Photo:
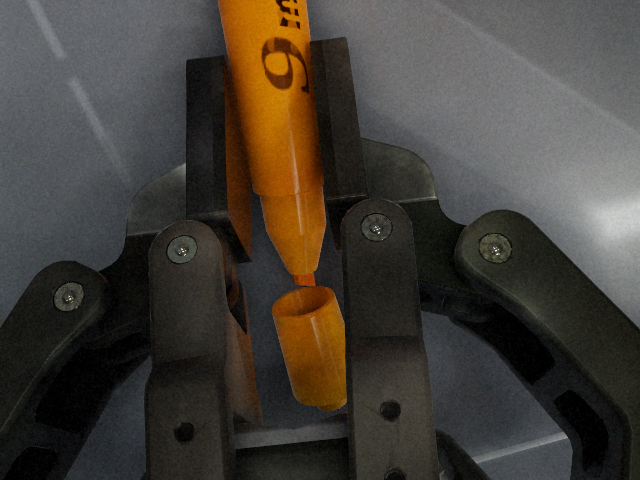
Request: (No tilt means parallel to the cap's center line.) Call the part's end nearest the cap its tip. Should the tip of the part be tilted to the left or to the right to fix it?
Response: The tip should be tilted to the right.
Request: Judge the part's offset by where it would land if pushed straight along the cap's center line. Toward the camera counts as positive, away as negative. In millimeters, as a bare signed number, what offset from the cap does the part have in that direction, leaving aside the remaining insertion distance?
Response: 2
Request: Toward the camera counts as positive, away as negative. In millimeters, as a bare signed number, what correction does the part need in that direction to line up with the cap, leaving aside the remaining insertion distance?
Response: -2
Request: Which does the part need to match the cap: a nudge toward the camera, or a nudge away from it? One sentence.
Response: It needs a nudge away from the camera.
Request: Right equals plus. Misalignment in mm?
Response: 2 mm
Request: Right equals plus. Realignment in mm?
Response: -2 mm
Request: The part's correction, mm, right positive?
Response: -2 mm
